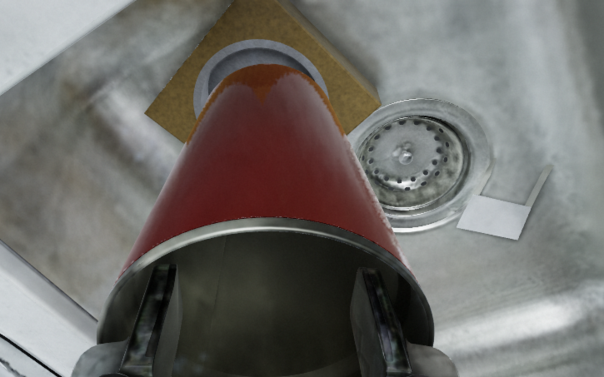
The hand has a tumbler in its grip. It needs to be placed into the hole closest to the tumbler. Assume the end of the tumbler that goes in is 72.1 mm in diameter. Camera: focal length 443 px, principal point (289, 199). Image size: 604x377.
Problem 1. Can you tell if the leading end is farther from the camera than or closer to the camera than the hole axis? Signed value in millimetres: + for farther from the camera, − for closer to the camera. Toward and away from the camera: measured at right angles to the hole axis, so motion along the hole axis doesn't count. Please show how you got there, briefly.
Leading end at (268, 128), hole at (261, 108)
Gap along the axis ≈ 43.7 mm
Pushed straight in, it lands at (274, 96)
Its miss has a component of 15.3 px closer to the camera
Scale that way ≈ 1.52 px/mm
Offset = 15.3 / 1.52 = 10.1 mm
=> -10.1
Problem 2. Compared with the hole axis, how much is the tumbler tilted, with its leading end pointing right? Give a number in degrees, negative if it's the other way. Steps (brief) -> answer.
Leading end at (268, 128)
50 mm back along its center line: (268, 177)
If it were straight, that would be at (258, 179)
The difference has a component of 9.0 px right
At about 2.31 px/mm, that's 9.0 / 2.31 = 3.9 mm
Its tail end leans asin(3.9 / 50) = 4° that way, so its leading end points left
=> -4
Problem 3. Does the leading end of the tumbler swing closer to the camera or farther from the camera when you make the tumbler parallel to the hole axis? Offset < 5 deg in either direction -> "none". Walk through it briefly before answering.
If it were straight, the tumbler would be seen about 27° from end-on
It's seen about 25° from end-on
Its tail end leans 27 - 25 = 2° closer to the camera, so its leading end points farther from the camera
=> none
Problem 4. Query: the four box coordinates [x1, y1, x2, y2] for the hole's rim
[201, 47, 321, 161]
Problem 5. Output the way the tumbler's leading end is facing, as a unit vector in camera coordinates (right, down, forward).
[-0.04, -0.56, 0.83]
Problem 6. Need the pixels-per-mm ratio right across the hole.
1.6
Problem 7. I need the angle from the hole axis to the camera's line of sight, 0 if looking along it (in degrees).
24
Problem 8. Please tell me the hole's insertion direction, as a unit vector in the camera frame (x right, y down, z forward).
[0.04, -0.58, 0.82]
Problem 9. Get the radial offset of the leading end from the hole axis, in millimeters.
11.9
